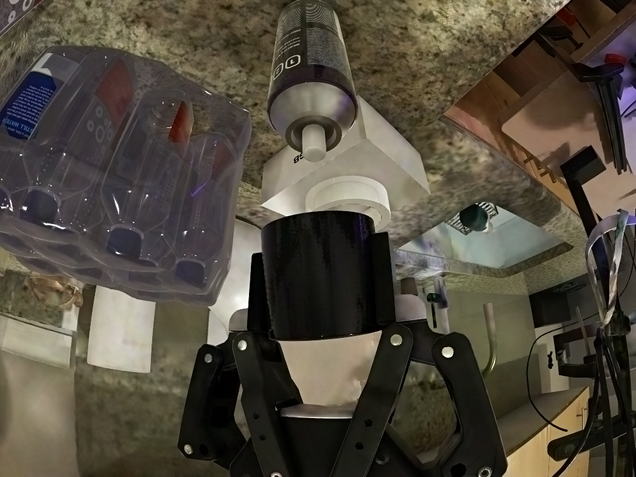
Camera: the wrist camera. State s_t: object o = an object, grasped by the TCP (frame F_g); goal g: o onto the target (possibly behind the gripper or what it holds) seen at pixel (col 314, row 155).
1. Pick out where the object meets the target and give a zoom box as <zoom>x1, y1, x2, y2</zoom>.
<zoom>190, 100, 410, 320</zoom>
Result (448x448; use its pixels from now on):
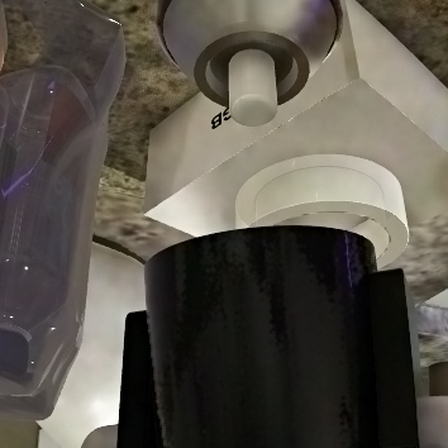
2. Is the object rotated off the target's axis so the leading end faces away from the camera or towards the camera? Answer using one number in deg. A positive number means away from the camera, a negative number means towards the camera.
-11
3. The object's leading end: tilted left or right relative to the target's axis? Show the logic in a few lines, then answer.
Leading end at (259, 263)
30 mm back along its center line: (272, 397)
If it were straight, that would be at (264, 393)
The difference has a component of 8.1 px right
At about 4.72 px/mm, that's 8.1 / 4.72 = 1.7 mm
Its tail end leans asin(1.7 / 30) = 3° that way, so its leading end points left
Final answer: Left
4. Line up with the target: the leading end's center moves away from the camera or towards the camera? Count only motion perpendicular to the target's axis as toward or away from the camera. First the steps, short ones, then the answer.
Leading end at (259, 263), target at (253, 113)
Gap along the axis ≈ 37.1 mm
Pushed straight on, it lands at (255, 134)
Its miss has a component of 20.7 px away from the camera
Scale that way ≈ 2.52 px/mm
Offset = 20.7 / 2.52 = 8.2 mm
Final answer: Towards
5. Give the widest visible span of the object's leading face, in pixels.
231 px
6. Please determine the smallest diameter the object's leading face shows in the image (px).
63 px
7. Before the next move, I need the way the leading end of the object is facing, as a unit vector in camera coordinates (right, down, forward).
[-0.09, -0.97, 0.24]
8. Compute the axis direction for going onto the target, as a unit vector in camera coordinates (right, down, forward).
[-0.03, -0.91, 0.42]
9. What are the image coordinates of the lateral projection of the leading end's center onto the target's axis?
(257, 246)
